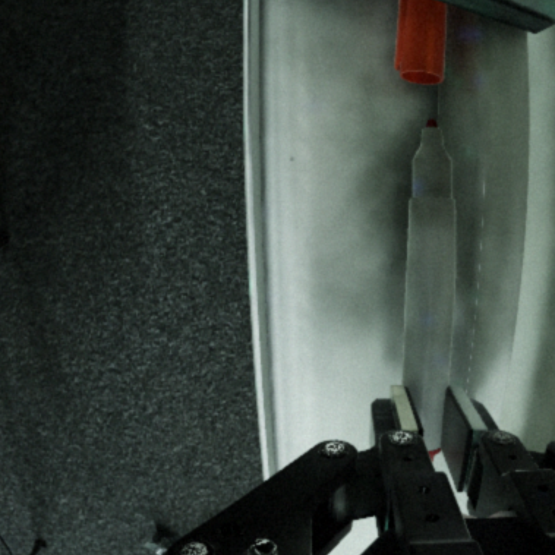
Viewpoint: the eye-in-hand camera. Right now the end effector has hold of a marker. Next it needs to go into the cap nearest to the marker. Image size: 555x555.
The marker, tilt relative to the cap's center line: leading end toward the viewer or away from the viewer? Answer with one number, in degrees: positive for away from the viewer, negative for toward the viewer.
6
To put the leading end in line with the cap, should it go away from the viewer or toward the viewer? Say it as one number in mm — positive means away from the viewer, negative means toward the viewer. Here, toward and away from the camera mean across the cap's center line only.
2.1
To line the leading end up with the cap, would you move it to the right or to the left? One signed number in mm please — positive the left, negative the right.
4.8
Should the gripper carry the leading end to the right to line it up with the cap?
no
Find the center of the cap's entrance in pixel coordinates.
(421, 77)
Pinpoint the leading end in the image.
(431, 119)
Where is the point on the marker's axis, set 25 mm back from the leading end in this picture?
(432, 186)
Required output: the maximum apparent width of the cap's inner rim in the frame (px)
39
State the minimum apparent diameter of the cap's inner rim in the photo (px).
12
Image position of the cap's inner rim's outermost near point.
(421, 71)
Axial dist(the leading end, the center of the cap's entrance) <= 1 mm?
no
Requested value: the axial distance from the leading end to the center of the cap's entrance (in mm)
16.5
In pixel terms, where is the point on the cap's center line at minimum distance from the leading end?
(417, 119)
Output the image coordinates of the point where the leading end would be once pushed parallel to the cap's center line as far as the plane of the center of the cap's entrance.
(435, 77)
